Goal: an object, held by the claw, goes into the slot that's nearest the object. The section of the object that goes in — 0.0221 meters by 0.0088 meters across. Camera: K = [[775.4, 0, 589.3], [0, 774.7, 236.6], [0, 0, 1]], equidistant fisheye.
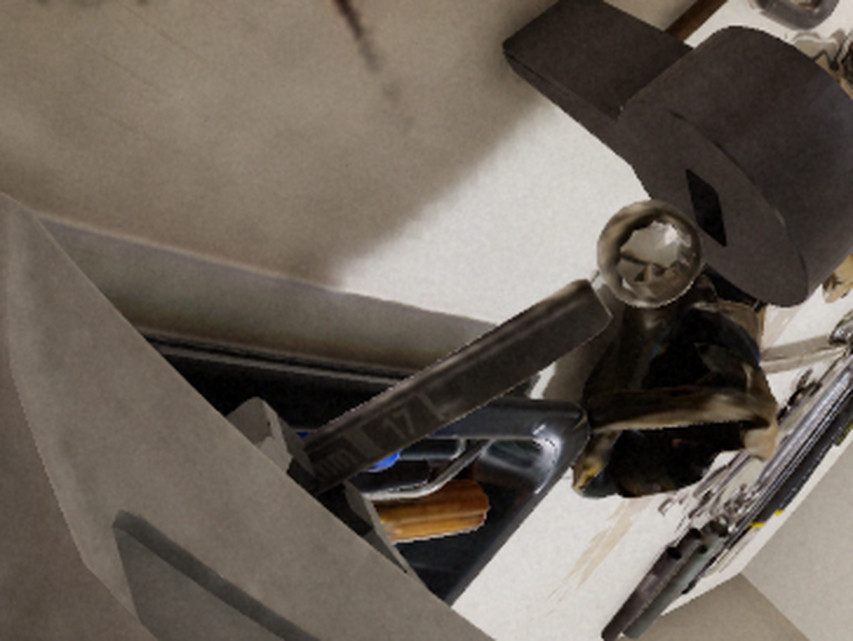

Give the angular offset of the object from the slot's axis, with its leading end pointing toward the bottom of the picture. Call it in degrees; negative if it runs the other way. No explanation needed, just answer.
10.0
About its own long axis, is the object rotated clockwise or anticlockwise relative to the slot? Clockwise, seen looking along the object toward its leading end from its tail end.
anticlockwise
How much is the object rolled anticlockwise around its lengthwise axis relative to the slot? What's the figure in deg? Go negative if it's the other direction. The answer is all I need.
30.3
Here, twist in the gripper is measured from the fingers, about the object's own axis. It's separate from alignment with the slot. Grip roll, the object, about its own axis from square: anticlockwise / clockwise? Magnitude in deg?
10.4° anticlockwise
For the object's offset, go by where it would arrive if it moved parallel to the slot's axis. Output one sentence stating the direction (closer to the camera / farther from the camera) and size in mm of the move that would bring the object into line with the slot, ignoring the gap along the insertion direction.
Move it 6 mm farther from the camera.
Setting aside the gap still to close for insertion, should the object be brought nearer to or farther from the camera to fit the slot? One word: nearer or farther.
farther
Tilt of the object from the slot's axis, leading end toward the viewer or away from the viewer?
toward
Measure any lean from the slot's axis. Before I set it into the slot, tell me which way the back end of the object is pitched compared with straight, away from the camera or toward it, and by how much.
Away from the camera by 8.2°
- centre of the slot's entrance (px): [706, 209]
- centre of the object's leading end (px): [693, 226]
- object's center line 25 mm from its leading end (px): [592, 288]
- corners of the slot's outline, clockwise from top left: [683, 165], [718, 190], [728, 250], [697, 225]
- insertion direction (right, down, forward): [0.74, -0.64, 0.20]
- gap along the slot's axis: 7 mm
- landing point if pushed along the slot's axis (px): [715, 206]
